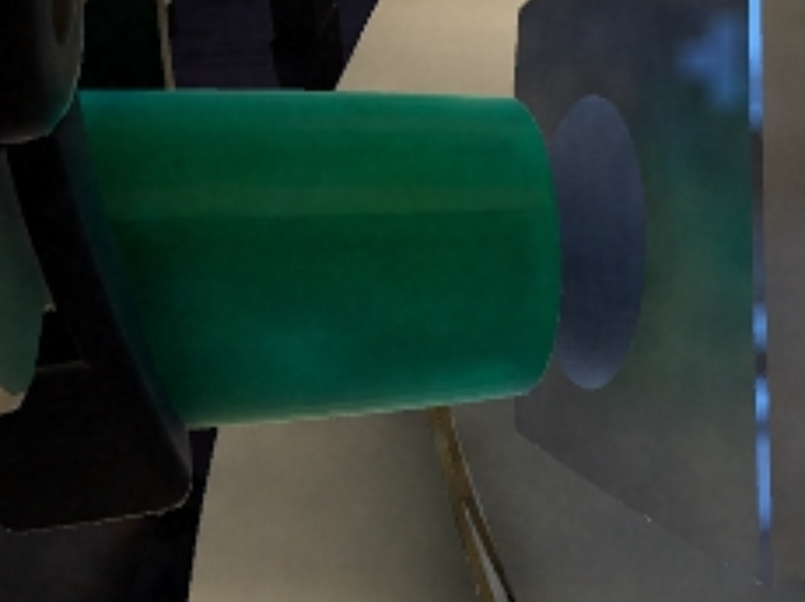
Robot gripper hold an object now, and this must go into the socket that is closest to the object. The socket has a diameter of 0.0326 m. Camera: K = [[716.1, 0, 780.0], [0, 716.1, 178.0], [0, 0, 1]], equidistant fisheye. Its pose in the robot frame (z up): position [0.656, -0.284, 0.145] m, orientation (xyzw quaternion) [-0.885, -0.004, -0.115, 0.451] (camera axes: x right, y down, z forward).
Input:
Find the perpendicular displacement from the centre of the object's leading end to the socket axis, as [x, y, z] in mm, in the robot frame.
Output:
[0.2, 0.1, 0.8]

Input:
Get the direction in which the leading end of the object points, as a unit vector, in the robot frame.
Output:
[0.88, 0.44, -0.20]

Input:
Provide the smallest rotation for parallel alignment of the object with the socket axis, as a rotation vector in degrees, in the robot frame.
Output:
[-1, 1, -3]

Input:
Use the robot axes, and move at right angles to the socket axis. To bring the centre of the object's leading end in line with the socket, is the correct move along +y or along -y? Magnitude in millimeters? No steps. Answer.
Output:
0.1 mm +y
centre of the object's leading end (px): [509, 247]
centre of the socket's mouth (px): [579, 242]
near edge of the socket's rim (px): [647, 242]
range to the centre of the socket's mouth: 8.1 cm
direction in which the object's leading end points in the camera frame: [0.77, 0.00, 0.64]

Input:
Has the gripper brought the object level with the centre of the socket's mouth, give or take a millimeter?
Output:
no
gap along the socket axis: 8.1 mm
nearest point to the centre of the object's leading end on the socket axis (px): [510, 241]
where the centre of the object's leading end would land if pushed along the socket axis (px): [578, 248]
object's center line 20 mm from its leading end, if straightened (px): [324, 243]
